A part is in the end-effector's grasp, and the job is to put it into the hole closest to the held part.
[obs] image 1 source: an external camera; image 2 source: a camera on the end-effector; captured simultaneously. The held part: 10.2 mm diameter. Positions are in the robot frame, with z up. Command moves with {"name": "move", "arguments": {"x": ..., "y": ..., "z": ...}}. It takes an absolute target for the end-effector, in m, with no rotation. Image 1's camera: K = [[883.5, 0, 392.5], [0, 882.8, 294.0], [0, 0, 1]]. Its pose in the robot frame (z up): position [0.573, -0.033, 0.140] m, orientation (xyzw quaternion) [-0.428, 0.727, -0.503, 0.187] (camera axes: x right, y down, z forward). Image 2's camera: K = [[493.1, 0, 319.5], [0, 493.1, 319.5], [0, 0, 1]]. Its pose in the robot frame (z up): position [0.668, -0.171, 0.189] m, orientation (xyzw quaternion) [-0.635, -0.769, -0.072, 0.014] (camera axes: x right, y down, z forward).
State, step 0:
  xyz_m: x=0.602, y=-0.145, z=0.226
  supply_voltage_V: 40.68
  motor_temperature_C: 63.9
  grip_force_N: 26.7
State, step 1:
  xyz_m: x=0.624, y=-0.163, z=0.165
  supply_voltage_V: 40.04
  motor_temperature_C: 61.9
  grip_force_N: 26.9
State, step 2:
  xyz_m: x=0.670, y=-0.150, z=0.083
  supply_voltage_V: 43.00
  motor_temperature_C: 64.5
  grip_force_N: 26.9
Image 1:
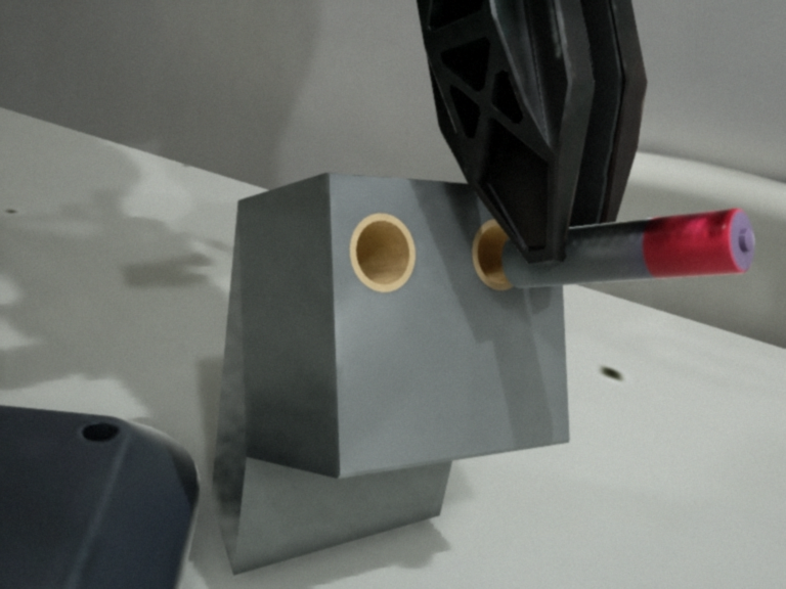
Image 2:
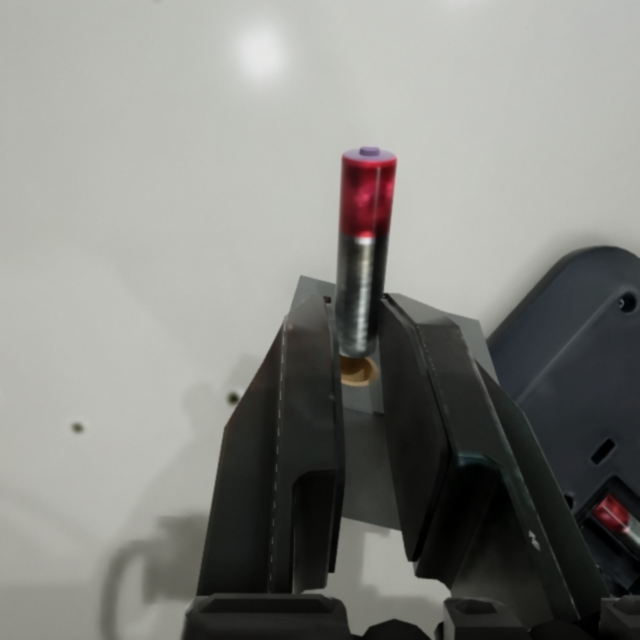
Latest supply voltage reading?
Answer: 43.00 V

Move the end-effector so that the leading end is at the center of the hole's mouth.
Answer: {"name": "move", "arguments": {"x": 0.675, "y": -0.150, "z": 0.082}}

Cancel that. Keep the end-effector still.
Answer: {"name": "move", "arguments": {"x": 0.670, "y": -0.150, "z": 0.083}}
